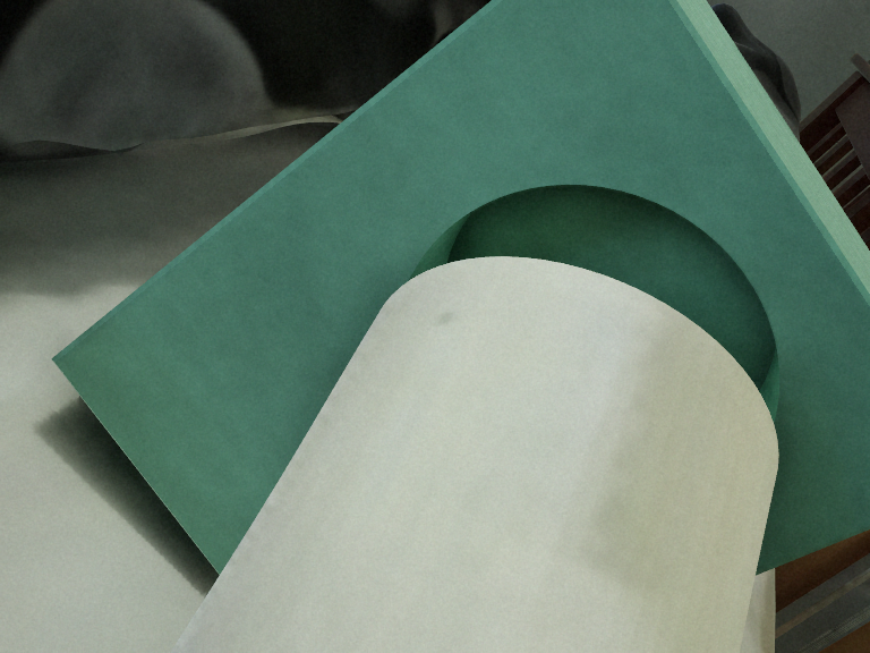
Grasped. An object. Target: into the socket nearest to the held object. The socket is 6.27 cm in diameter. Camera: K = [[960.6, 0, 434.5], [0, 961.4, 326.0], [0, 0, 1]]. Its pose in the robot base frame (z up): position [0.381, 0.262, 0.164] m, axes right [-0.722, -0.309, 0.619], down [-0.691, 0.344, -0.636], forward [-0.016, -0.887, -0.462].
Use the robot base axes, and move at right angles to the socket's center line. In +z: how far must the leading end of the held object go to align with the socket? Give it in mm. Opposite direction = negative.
-0.3
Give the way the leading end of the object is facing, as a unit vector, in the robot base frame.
[0.18, -0.90, 0.39]
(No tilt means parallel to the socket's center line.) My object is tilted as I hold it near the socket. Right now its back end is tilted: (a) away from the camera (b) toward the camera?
a
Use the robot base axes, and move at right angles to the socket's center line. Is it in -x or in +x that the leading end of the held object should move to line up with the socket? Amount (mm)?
0.6 mm +x
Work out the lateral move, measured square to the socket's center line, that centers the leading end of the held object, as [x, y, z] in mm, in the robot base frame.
[0.6, 0.0, -0.3]
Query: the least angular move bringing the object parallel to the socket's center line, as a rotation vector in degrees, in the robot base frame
[23, 0, -11]
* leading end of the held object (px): (561, 416)
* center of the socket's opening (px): (575, 375)
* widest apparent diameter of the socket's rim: 392 px
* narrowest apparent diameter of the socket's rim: 348 px
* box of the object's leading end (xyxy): [373, 254, 778, 543]
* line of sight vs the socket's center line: 25 degrees
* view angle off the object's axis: 53 degrees
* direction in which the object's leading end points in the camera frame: [0.39, -0.68, 0.62]
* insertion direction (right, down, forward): [0.31, -0.34, 0.89]
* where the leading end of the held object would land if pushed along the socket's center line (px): (578, 376)
